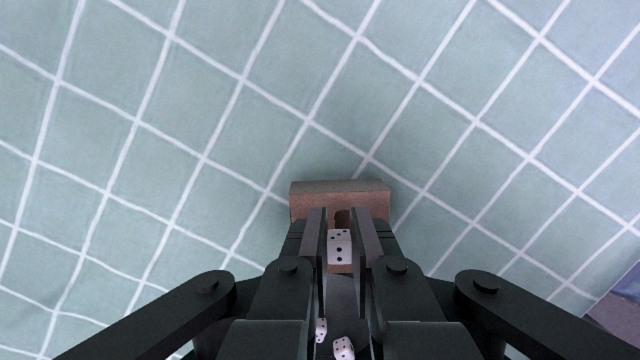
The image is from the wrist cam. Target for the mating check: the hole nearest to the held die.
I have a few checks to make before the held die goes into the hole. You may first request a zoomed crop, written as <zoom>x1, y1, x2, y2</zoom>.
<zoom>280, 170, 390, 280</zoom>
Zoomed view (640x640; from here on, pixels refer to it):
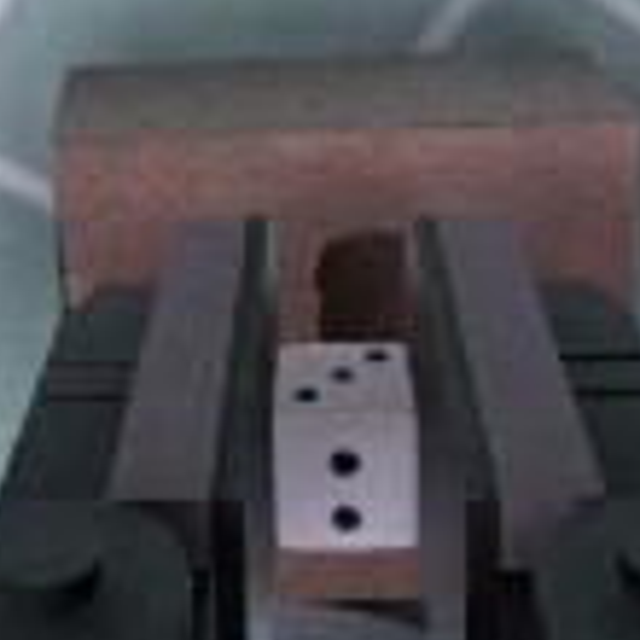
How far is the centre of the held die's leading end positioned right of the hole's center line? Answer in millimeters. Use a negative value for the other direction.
-7.3
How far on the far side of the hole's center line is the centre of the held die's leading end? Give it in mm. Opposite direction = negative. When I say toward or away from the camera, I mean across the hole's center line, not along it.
-5.0
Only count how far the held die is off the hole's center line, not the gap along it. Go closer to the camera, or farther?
Farther.
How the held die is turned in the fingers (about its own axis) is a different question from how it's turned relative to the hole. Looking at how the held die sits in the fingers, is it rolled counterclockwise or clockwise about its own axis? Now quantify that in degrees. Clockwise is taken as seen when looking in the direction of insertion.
1° counterclockwise
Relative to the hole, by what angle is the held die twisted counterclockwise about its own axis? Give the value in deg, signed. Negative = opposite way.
1
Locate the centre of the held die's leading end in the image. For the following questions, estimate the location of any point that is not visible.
x=343, y=401
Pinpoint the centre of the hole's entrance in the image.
x=415, y=320
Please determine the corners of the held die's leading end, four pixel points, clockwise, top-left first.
x=266, y=337, x=416, y=335, x=418, y=464, x=272, y=466
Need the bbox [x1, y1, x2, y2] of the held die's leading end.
[266, 335, 418, 466]
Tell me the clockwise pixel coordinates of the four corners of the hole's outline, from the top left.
x=315, y=235, x=514, y=226, x=511, y=402, x=320, y=411
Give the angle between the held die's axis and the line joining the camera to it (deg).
32
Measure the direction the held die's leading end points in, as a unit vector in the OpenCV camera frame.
[0.05, -0.32, 0.94]
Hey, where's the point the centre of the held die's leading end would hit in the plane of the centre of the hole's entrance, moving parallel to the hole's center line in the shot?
x=322, y=289
